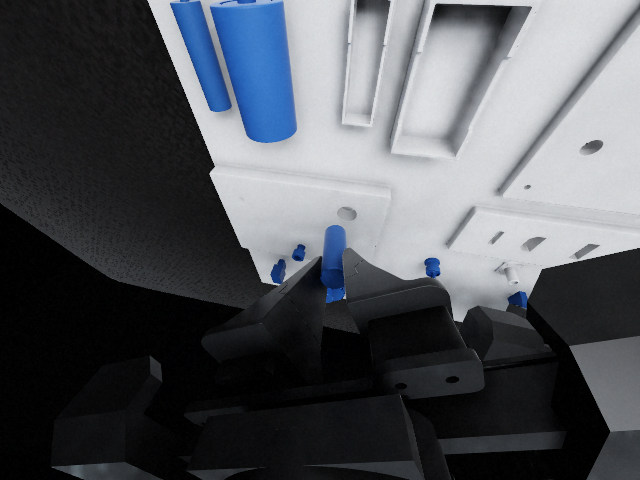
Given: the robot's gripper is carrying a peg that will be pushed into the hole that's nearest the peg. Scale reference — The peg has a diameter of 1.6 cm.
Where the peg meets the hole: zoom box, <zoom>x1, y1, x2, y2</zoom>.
<zoom>270, 170, 420, 320</zoom>
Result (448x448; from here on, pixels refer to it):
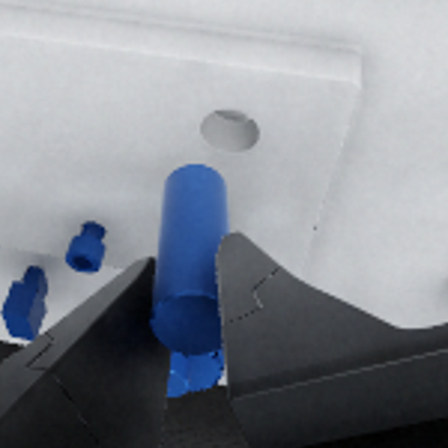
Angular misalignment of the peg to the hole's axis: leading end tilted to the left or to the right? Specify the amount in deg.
Left, 6°
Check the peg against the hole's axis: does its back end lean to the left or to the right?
Right
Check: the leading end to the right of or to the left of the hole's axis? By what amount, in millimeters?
Left, 5.6 mm
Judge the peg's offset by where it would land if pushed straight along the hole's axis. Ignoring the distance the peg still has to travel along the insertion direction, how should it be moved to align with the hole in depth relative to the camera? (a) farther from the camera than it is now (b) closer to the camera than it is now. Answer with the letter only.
a
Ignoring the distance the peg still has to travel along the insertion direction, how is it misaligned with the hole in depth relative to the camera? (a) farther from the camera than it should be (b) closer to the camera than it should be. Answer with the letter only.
b
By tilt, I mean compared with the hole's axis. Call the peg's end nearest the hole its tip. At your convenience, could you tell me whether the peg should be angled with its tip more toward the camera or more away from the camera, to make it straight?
Toward
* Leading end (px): x=195, y=191
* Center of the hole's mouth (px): x=229, y=132
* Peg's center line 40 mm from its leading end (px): x=193, y=294
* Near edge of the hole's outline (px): x=234, y=110
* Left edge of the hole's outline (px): x=200, y=126
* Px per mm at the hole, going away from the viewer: 2.5
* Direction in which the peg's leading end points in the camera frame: [0.06, -0.53, 0.85]
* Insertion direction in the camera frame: [0.21, -0.76, 0.61]
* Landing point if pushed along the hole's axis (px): x=214, y=106
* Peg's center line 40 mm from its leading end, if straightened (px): x=163, y=332
